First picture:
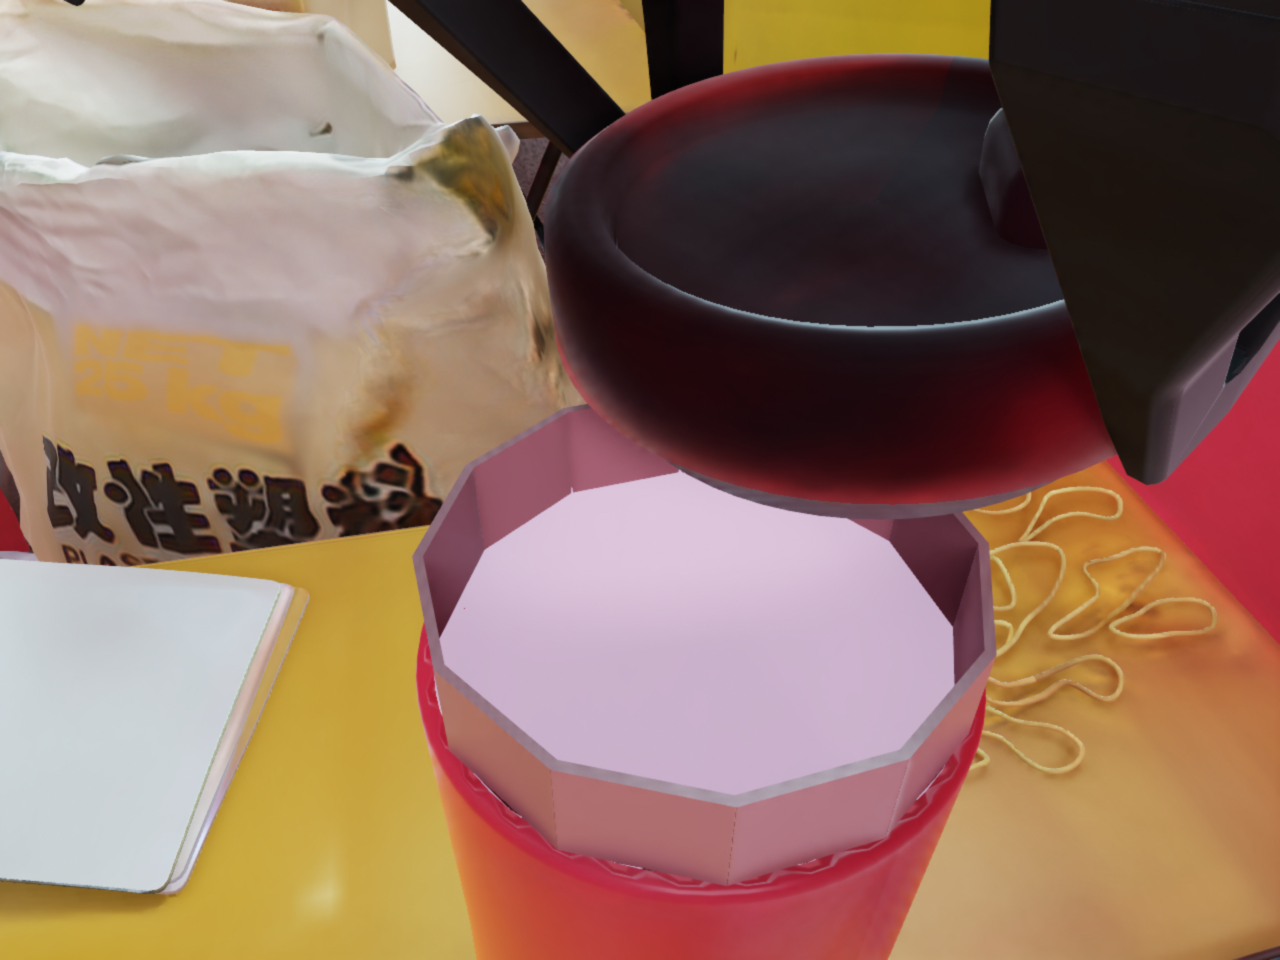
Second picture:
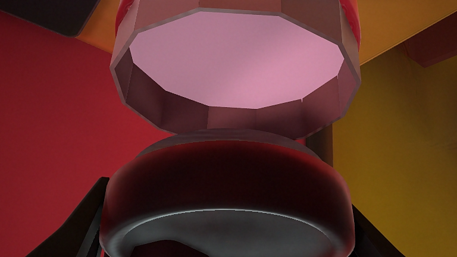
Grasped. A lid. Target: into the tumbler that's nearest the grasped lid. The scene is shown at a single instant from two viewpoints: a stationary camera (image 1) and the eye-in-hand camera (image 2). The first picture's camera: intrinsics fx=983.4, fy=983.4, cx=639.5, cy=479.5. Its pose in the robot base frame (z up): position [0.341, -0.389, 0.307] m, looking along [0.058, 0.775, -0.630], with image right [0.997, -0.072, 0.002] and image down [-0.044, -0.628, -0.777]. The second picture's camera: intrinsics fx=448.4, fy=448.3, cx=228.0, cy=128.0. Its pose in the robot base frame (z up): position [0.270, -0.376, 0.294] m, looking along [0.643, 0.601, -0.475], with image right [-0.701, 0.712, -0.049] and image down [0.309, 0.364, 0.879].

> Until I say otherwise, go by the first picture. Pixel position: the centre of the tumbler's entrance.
(703, 550)
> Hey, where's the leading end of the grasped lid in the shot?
(859, 345)
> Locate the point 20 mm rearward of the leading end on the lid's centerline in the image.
(870, 217)
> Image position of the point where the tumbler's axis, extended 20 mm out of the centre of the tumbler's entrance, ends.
(710, 431)
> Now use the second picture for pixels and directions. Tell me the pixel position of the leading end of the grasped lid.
(227, 182)
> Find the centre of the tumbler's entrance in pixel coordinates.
(234, 93)
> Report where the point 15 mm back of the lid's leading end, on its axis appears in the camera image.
(227, 221)
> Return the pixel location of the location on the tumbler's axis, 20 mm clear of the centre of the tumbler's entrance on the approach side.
(231, 149)
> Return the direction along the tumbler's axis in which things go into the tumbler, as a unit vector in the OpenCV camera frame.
[0.05, -0.88, 0.47]
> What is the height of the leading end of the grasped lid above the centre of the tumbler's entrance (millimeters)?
17
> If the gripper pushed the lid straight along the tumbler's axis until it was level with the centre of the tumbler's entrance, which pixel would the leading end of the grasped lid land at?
(230, 140)
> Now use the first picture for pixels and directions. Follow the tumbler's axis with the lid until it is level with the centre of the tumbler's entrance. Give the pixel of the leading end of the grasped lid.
(843, 443)
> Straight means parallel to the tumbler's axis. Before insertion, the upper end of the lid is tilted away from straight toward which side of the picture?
Left
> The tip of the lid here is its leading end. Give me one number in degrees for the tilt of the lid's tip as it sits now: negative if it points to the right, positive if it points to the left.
-4.1°
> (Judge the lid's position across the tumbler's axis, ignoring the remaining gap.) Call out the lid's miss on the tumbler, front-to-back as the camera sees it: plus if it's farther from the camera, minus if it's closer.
+28 mm
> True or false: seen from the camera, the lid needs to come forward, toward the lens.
True
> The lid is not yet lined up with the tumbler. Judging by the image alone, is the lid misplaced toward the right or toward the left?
Toward the right
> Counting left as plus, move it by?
18 mm
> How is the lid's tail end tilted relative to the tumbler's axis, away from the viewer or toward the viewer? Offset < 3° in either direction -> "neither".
toward
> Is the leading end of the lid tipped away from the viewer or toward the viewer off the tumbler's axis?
away
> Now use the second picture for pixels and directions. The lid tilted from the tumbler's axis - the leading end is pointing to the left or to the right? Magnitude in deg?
1.5° left
